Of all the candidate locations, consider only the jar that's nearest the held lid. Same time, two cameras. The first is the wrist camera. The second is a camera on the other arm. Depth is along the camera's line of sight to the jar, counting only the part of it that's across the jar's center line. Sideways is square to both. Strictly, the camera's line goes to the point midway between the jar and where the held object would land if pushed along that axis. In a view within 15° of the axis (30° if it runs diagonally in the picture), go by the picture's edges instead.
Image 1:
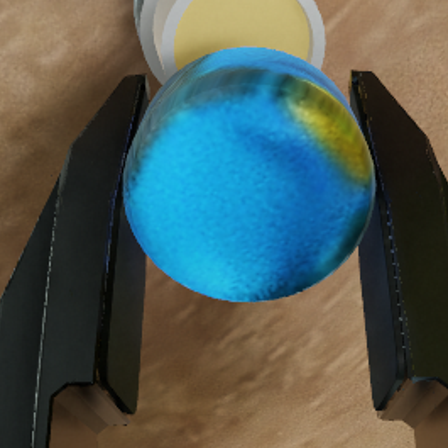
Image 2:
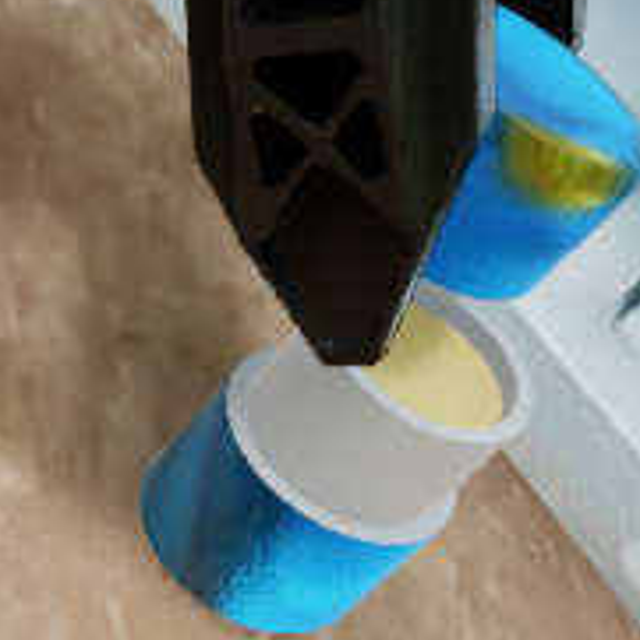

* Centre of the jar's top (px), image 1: (244, 47)
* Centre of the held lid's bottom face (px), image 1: (249, 153)
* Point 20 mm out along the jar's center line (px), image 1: (271, 77)
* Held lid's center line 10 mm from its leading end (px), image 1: (249, 175)
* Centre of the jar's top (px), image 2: (430, 354)
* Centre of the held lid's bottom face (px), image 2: (409, 204)
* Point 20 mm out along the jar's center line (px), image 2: (547, 237)
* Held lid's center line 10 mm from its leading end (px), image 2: (474, 138)
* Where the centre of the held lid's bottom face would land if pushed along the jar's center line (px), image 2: (344, 275)
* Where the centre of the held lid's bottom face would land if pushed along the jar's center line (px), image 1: (235, 128)
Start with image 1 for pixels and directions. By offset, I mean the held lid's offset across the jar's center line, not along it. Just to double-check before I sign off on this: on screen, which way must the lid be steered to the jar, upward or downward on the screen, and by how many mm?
Upward, 13.8 mm
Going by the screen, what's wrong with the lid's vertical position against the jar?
It's low
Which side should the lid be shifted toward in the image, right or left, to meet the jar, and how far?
Right, 1.6 mm
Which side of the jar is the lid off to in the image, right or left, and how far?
Left, 1.6 mm
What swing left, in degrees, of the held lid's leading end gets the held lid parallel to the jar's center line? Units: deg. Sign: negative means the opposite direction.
11
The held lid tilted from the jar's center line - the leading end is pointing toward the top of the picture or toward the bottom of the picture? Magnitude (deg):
Down, 1°
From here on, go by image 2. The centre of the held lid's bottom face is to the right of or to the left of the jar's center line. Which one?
Left
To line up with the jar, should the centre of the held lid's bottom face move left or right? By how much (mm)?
Right, 13.7 mm
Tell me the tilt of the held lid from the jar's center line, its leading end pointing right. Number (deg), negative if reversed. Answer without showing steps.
-2
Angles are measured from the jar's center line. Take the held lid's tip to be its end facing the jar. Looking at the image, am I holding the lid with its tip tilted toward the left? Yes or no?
Yes
